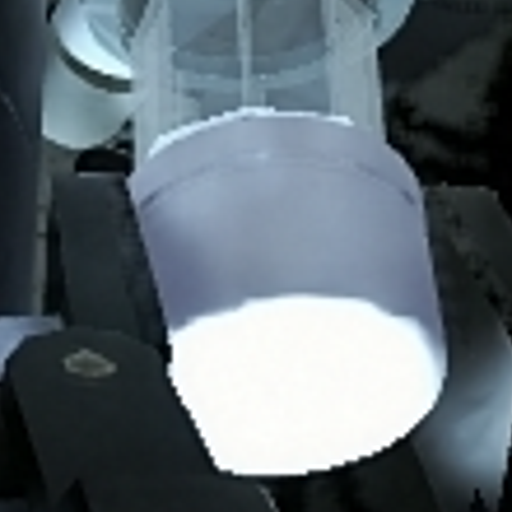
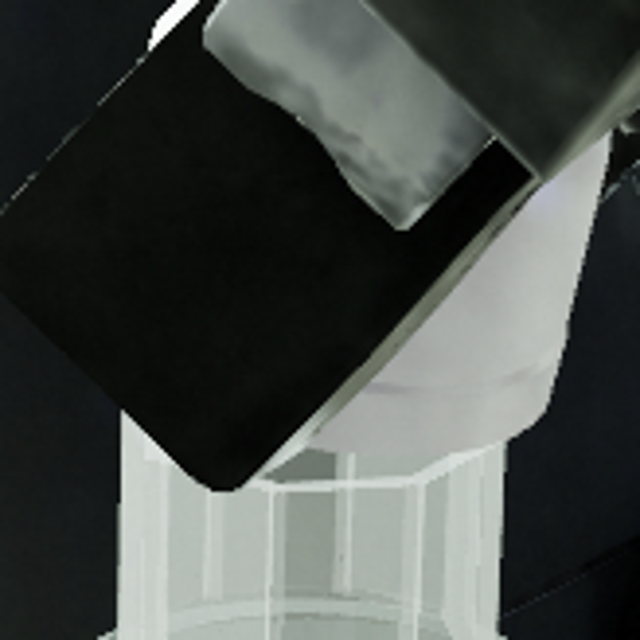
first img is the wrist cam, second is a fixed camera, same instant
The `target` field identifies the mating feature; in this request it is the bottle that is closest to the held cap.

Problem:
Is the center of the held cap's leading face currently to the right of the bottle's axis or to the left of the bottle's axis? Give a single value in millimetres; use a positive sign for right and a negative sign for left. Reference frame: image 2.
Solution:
0.3
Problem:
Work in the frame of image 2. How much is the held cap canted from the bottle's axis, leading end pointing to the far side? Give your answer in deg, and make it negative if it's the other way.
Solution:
5
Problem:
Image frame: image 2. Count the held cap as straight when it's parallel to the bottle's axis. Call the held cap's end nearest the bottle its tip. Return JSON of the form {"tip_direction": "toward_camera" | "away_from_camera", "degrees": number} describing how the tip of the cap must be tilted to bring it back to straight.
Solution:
{"tip_direction": "toward_camera", "degrees": 5}
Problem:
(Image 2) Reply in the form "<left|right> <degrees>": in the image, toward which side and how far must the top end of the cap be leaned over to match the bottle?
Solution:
left 11
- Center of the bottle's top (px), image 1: (258, 172)
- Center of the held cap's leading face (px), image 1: (263, 220)
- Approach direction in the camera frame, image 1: [0.02, -0.89, 0.45]
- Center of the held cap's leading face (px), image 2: (321, 345)
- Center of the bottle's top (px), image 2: (314, 421)
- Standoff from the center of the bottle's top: 5.4 mm
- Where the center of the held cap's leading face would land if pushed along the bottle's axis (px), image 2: (318, 423)
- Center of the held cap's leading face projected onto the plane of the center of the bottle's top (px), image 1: (260, 170)
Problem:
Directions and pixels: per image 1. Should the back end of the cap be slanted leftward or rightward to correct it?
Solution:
It should be slanted leftward.
